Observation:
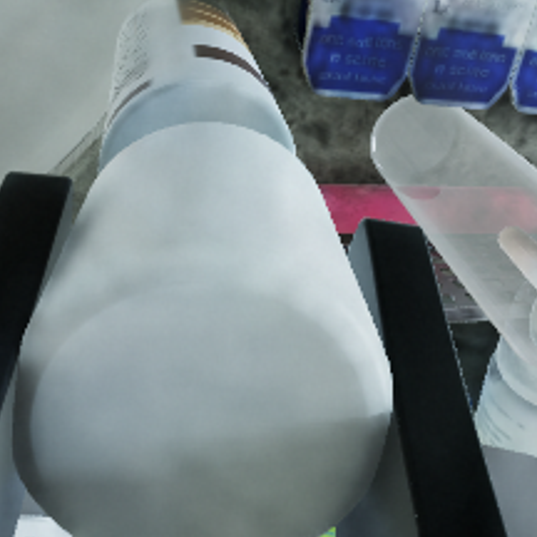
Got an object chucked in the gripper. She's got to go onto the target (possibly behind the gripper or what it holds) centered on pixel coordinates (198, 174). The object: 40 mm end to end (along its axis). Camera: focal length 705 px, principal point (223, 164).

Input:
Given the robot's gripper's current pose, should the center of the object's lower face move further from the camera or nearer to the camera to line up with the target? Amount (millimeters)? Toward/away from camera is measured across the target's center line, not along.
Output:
further, 2.3 mm
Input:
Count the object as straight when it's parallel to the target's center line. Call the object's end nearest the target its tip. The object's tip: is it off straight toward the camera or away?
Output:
Away, by 7°.
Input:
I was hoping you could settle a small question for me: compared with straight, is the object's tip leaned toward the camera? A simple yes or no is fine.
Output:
No
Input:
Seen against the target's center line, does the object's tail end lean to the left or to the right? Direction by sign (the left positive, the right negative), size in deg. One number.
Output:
4
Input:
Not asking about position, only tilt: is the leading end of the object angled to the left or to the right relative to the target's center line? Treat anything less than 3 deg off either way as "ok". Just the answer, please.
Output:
right
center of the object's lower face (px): (203, 240)
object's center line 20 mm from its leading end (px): (202, 314)
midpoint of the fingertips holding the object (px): (205, 251)
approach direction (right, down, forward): [-0.10, -0.41, 0.91]
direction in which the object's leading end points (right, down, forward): [-0.02, -0.31, 0.95]
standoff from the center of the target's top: 26.4 mm
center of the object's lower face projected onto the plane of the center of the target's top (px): (193, 163)
